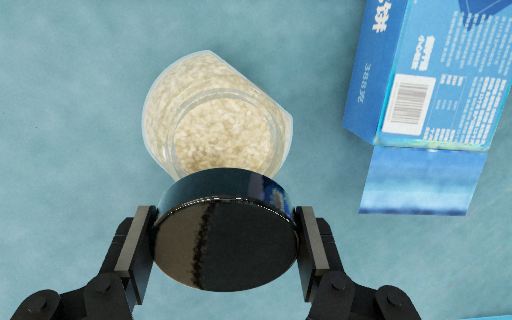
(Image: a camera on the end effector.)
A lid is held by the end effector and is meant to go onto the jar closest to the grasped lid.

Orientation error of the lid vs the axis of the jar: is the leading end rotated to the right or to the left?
right

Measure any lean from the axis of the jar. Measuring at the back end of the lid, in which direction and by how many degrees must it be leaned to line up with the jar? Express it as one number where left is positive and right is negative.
-9.4°

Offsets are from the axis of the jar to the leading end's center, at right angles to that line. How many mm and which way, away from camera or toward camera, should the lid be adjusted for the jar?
27 mm toward the camera.

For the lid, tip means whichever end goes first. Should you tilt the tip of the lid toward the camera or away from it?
away

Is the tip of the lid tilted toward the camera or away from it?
toward
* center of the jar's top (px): (226, 152)
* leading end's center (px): (227, 220)
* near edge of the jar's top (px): (214, 92)
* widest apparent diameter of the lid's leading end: 138 px
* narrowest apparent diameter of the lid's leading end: 95 px
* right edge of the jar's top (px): (284, 140)
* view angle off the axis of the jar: 18.5 deg
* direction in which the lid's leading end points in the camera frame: [-0.04, -0.60, 0.80]
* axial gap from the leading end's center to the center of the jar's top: 20 mm
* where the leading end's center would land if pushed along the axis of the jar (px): (224, 201)
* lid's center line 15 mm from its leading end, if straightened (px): (230, 237)
